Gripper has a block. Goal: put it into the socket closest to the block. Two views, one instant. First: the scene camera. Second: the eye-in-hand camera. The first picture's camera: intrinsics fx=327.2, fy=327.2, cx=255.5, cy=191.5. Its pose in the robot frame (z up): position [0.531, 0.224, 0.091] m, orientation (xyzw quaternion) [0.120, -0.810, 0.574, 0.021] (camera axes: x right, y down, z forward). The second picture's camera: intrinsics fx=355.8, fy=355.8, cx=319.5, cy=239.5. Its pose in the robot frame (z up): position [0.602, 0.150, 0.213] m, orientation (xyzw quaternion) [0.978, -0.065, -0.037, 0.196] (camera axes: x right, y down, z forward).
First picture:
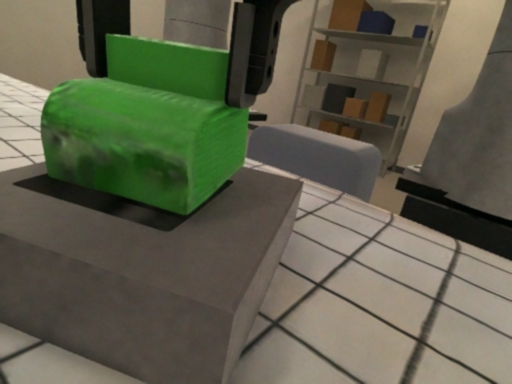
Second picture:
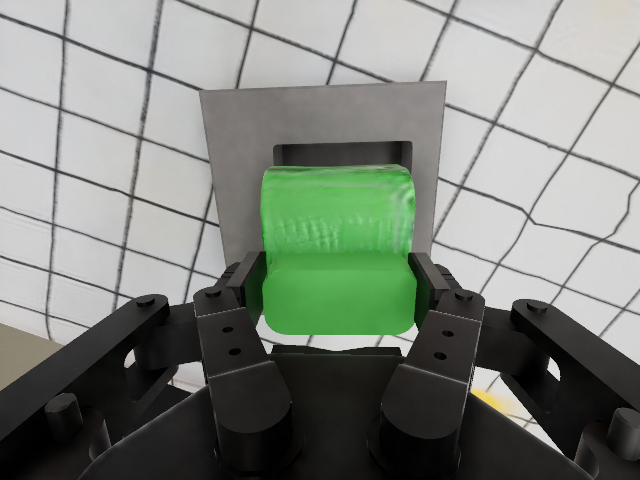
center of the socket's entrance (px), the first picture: (140, 182)
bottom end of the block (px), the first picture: (159, 170)
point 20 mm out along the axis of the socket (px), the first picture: (143, 139)
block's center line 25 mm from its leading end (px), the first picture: (159, 118)
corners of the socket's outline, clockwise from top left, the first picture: (8, 183), (123, 152), (235, 181), (170, 233)
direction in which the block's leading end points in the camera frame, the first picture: [-0.13, 0.90, 0.42]
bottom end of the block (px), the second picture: (334, 227)
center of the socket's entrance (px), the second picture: (342, 209)
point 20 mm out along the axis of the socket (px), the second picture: (342, 222)
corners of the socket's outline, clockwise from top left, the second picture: (271, 144), (413, 140), (405, 266), (282, 267)
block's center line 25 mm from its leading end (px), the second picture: (334, 241)
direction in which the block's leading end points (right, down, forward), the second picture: [0.03, -0.30, 0.95]
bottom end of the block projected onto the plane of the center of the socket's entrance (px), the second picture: (334, 224)
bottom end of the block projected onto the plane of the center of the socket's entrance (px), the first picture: (158, 180)
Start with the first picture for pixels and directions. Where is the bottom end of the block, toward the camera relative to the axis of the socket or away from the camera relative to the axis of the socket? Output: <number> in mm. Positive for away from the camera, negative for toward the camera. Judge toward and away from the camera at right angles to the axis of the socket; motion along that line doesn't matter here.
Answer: 5
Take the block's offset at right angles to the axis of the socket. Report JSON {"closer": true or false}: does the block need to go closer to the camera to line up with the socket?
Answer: {"closer": true}
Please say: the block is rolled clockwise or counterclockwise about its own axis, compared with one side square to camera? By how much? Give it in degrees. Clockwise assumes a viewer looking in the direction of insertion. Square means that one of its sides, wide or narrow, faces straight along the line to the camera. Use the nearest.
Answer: 32° clockwise
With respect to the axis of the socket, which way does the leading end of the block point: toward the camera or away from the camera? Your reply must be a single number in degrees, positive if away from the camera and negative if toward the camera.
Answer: 4
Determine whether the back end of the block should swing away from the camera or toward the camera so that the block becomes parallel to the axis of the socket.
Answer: away
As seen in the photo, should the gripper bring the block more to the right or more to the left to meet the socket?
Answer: It should bring it more to the left.
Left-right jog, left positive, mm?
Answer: 8 mm
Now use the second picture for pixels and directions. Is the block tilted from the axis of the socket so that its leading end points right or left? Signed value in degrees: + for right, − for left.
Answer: -1
